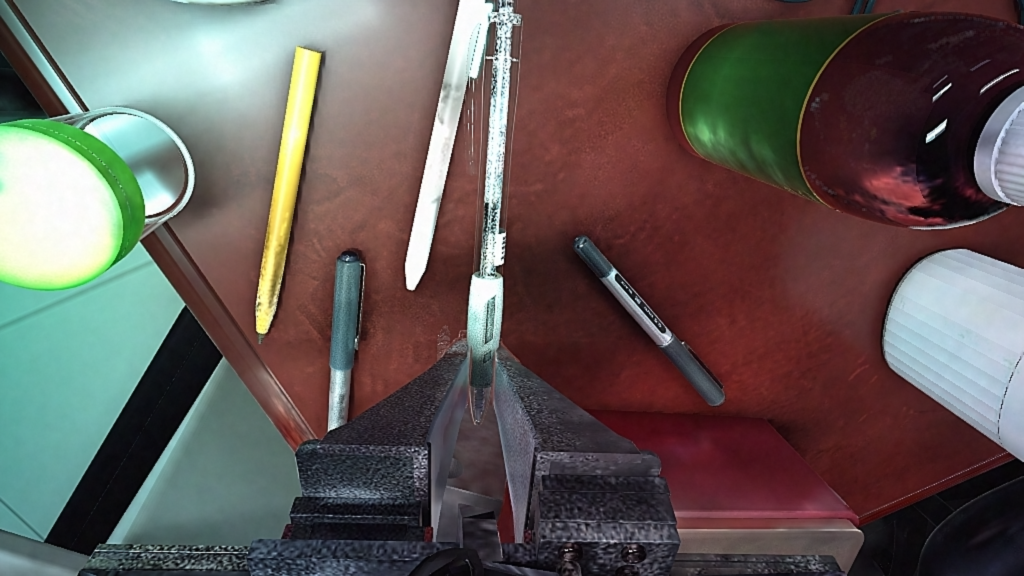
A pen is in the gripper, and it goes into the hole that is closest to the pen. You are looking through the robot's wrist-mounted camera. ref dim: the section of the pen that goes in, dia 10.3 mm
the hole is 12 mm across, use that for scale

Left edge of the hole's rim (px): (432, 463)
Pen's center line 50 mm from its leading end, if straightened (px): (509, 296)
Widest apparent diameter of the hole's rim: 32 px
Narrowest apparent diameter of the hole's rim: 21 px
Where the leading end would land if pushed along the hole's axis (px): (465, 473)
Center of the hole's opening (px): (447, 467)

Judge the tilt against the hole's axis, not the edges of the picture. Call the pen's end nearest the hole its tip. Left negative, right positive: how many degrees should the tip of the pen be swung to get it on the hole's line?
-8.8°

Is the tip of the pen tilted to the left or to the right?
The tip is tilted to the right.
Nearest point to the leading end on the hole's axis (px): (459, 417)
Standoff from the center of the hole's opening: 22.0 mm

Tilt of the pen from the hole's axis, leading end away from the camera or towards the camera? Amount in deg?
Towards, 0.1°

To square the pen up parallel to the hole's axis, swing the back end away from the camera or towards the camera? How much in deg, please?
Towards, 0.1°
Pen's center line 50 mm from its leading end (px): (486, 292)

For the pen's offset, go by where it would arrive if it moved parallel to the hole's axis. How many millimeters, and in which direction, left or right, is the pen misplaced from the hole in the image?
6.7 mm, right

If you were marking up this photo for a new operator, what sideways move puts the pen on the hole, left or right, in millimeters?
Left, 6.7 mm
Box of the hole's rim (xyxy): [431, 456, 463, 478]

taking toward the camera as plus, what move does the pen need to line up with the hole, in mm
-0.9 mm

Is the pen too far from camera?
No
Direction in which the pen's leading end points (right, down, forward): [-0.08, 0.94, 0.34]
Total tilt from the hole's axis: 8.8°
